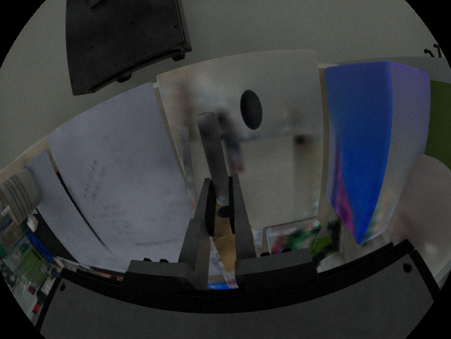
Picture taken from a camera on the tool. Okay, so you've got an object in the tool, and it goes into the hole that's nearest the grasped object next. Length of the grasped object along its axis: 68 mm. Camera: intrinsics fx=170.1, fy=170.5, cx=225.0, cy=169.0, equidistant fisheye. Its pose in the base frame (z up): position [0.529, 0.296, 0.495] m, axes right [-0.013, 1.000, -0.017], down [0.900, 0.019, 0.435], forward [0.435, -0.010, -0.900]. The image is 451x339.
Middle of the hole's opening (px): (226,211)
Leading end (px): (225,201)
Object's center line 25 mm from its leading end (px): (218,174)
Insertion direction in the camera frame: [0.22, 0.88, 0.42]
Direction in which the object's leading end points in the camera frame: [0.18, 0.85, 0.50]
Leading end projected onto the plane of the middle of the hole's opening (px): (230,218)
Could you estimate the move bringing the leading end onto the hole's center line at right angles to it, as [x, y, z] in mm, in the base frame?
[0.7, -3.1, -9.9]
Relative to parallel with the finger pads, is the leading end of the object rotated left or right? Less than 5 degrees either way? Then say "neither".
neither
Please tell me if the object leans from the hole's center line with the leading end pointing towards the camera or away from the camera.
Away
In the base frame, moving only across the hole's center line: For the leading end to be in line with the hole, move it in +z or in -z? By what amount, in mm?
9.9 mm -z
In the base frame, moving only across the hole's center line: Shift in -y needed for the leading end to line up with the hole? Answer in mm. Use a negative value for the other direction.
3.1
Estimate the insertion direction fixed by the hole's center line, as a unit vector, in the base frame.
[0.97, 0.23, 0.00]
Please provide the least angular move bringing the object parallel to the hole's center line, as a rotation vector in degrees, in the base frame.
[1, -5, 2]
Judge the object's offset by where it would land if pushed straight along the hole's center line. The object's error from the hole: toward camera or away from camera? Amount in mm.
Toward camera, 10.3 mm.
